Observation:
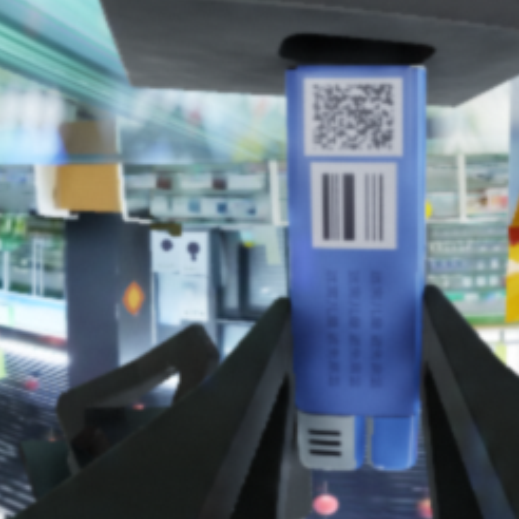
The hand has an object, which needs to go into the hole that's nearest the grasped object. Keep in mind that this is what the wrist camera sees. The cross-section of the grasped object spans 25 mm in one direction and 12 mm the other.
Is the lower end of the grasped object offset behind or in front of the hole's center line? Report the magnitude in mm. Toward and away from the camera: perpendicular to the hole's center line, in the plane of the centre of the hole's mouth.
0.1 mm in front
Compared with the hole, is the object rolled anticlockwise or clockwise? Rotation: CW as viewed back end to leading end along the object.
Anticlockwise
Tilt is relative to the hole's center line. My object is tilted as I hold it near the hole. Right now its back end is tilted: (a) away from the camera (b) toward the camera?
a
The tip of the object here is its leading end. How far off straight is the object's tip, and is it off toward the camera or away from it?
15°, toward the camera
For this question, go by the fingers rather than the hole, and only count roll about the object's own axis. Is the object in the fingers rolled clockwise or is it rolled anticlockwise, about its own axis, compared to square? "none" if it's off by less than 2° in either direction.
Anticlockwise
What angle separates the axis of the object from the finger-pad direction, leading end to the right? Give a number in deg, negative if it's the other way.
0
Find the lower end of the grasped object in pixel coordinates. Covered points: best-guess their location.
[356, 66]
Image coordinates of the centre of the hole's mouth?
[356, 52]
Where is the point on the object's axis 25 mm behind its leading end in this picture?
[357, 203]
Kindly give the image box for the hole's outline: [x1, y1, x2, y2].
[274, 31, 443, 70]
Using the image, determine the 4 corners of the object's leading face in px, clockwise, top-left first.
[281, 66], [426, 64], [424, 67], [295, 69]
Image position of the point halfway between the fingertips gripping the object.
[356, 313]
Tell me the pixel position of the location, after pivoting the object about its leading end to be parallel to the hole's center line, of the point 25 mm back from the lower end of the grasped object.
[357, 205]
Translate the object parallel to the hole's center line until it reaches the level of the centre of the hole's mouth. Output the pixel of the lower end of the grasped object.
[356, 52]
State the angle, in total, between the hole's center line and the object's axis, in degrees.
15
